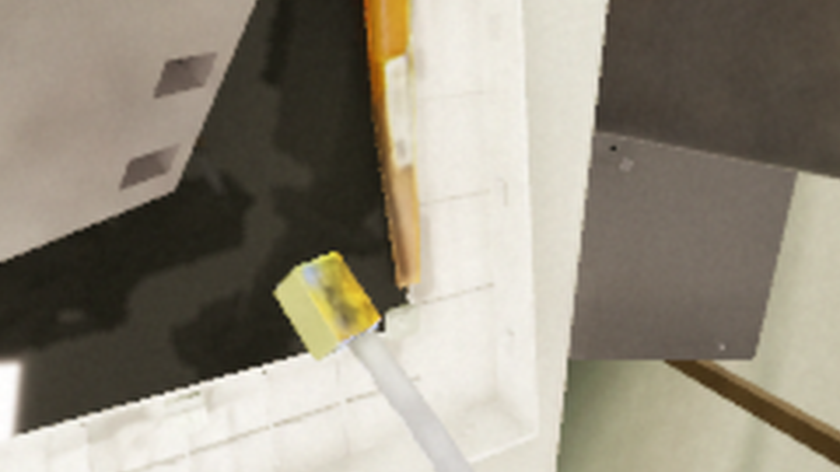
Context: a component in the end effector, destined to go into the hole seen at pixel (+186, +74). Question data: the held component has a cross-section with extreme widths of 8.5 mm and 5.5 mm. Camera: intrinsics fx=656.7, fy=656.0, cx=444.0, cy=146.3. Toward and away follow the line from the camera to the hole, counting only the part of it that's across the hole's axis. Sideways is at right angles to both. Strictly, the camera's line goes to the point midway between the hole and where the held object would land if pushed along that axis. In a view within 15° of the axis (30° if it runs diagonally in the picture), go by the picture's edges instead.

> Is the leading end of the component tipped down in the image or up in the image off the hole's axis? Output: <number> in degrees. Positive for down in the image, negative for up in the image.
-13.7
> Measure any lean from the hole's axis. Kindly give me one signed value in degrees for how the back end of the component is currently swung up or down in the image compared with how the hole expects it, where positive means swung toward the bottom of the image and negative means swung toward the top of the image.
+13.7°
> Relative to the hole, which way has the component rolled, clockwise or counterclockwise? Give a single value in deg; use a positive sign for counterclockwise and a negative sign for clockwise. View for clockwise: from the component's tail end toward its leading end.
-0.6
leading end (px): (305, 269)
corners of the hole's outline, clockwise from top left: (165, 61), (219, 50), (204, 86), (151, 99)
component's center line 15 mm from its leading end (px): (365, 364)
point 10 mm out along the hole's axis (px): (234, 117)
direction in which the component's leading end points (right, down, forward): [-0.57, -0.78, 0.25]
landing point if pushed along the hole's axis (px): (147, 119)
